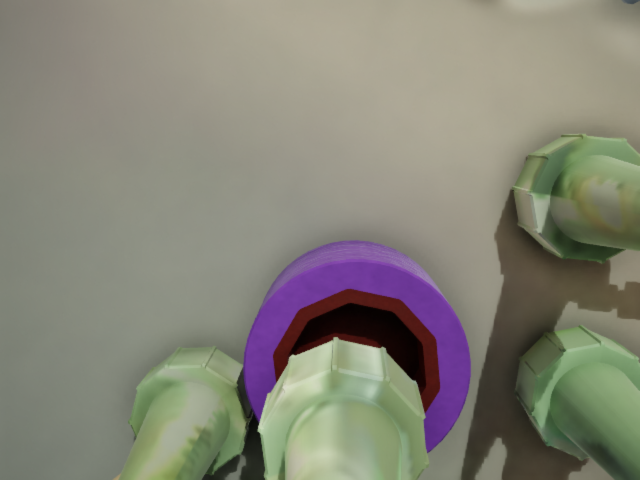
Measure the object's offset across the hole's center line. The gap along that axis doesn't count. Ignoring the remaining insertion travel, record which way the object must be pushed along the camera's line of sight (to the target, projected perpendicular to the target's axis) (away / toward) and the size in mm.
Toward, 1 mm
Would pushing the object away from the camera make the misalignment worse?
Yes
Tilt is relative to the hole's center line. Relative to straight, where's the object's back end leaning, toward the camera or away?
It's leaning away from the camera.
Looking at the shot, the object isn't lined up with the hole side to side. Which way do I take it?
Right
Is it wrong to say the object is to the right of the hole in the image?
Yes
